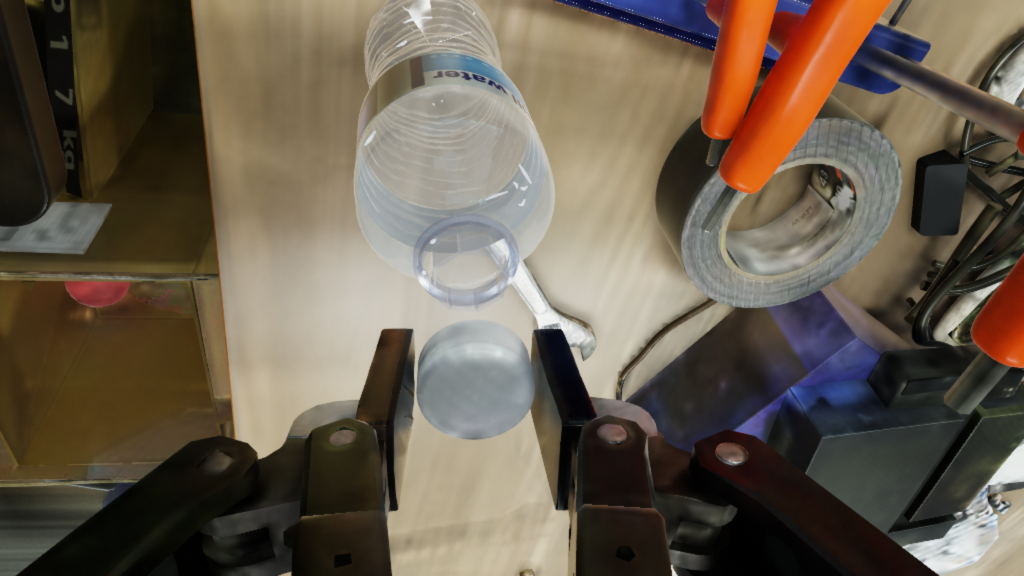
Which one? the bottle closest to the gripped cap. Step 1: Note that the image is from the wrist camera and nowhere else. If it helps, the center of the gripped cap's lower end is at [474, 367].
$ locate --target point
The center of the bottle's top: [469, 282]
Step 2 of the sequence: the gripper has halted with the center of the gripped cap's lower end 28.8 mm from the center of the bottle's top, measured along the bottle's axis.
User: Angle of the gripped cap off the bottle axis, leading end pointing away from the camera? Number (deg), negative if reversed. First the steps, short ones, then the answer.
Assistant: If it were straight, the gripped cap would be seen about 46° from end-on
It's seen about 37° from end-on
Its rear end leans 46 - 37 = 9° towards the camera, so its leading end points away from the camera
=> 9

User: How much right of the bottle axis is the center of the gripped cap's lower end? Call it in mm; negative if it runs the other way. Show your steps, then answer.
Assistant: Leading end at [474, 367], bottle at [469, 282]
Gap along the axis ≈ 28.8 mm
Pushed straight on, it lands at [464, 289]
Its miss has a component of 5.3 px left
Scale that way ≈ 3.77 px/mm
Offset = 5.3 / 3.77 = 1.4 mm
=> -1.4

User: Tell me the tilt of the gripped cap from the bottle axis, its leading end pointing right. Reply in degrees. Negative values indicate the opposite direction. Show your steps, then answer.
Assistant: Leading end at [474, 367]
10 mm back along its center line: [475, 395]
If it were straight, that would be at [478, 400]
The difference has a component of 2.3 px left
At about 4.56 px/mm, that's 2.3 / 4.56 = 0.5 mm
Its rear end leans asin(0.5 / 10) = 3° that way, so its leading end points right
=> 3

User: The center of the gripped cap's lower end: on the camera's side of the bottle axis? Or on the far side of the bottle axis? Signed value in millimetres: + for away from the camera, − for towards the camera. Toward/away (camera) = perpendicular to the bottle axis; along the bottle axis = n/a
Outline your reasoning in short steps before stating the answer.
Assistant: Leading end at [474, 367], bottle at [469, 282]
Gap along the axis ≈ 28.8 mm
Pushed straight on, it lands at [464, 289]
Its miss has a component of 6.4 px away from the camera
Scale that way ≈ 2.92 px/mm
Offset = 6.4 / 2.92 = 2.2 mm
=> 2.2
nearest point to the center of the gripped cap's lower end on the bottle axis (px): [479, 360]
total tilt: 9 degrees
